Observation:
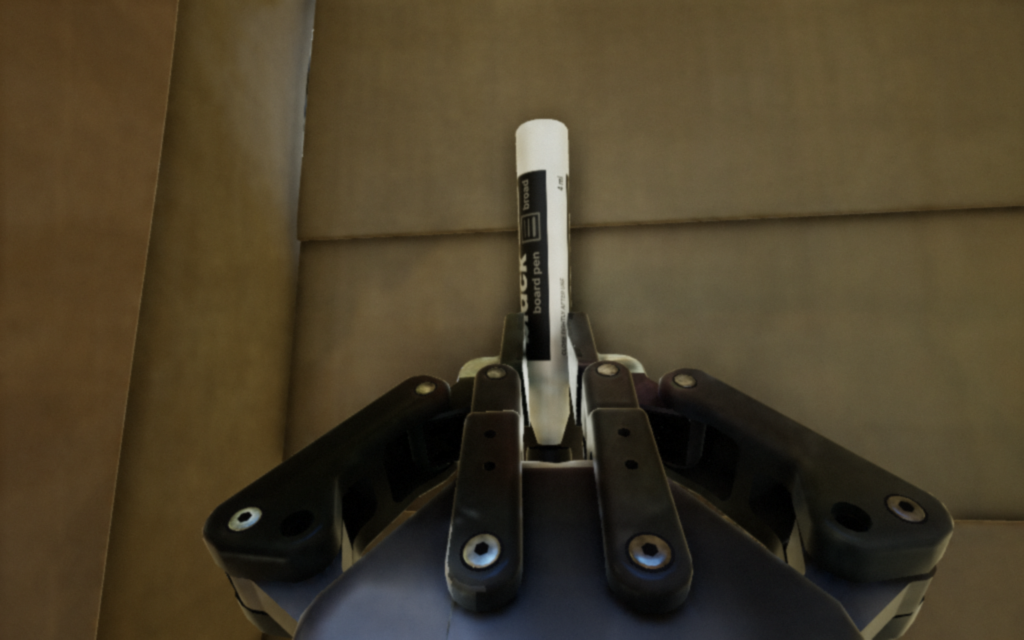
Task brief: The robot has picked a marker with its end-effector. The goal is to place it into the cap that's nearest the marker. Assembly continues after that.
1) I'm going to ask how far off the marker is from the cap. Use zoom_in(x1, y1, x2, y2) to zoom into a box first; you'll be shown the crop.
zoom_in(460, 300, 640, 480)
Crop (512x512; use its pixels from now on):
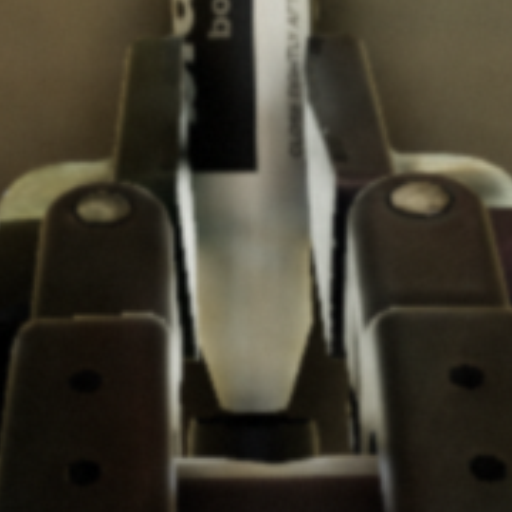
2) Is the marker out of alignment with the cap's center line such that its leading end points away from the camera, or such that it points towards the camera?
Away
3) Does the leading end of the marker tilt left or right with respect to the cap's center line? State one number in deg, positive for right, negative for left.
+0.3
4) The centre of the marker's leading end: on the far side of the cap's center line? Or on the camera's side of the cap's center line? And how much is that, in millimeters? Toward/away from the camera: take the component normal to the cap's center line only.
Can't tell exactly from this view: somewhere between 10.0 mm to the camera's side and 7.0 mm to the far side. I'd look again from closer, or from another side.
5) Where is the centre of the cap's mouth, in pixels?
(252, 423)
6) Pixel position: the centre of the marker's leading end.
(254, 405)
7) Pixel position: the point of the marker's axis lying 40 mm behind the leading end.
(245, 75)
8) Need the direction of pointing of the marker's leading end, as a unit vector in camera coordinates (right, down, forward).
[0.02, 1.00, -0.05]
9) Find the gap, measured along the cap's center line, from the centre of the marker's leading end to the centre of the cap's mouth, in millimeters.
1.9 mm
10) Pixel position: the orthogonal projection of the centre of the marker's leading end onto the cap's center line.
(252, 407)
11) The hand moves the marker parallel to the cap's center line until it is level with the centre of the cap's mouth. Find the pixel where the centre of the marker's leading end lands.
(254, 421)
